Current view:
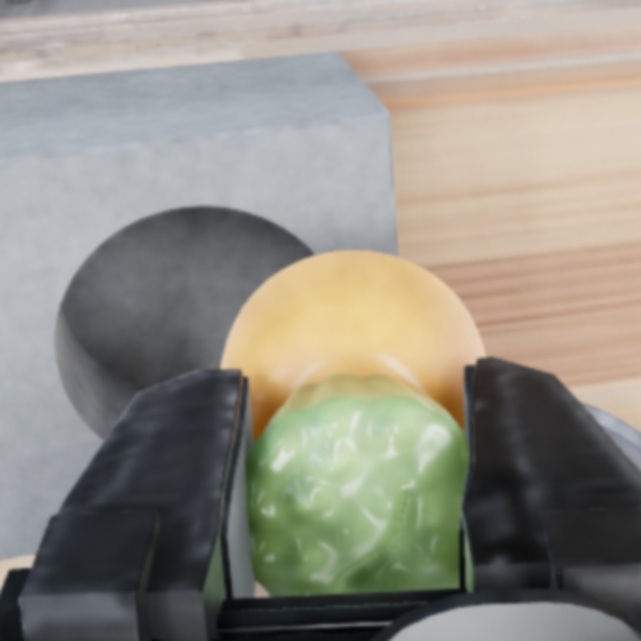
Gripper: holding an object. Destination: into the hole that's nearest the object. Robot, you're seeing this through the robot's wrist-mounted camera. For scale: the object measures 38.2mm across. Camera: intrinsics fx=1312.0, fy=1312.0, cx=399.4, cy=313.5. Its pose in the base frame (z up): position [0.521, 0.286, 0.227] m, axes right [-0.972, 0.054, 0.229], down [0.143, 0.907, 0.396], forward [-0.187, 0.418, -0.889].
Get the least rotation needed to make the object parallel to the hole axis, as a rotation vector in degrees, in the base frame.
[-1, -11, 0]
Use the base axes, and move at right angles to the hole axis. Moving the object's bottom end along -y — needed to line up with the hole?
yes
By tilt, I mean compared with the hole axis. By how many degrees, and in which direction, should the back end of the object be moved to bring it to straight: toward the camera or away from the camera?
3°, away from the camera
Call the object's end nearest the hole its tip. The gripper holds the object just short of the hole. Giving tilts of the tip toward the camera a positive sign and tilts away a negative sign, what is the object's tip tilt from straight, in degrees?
-3°
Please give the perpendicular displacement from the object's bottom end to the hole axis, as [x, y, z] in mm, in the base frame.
[20.7, -1.1, 0.0]
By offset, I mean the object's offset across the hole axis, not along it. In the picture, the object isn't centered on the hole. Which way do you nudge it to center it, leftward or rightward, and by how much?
Leftward, 20.0 mm
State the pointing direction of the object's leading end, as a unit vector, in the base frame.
[-0.19, 0.02, -0.98]
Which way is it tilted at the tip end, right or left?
right
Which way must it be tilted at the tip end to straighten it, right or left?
left
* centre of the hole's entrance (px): (201,343)
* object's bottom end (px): (354,368)
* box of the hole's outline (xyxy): [54, 206, 343, 470]
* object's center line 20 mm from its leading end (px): (355,434)
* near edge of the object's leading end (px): (318,251)
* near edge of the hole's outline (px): (153,214)
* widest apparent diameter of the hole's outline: 290 px
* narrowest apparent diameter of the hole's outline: 262 px
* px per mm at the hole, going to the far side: 6.0
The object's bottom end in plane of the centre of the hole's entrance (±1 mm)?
no
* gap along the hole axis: 13.5 mm
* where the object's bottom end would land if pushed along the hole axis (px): (336,330)
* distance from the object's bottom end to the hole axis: 20.7 mm
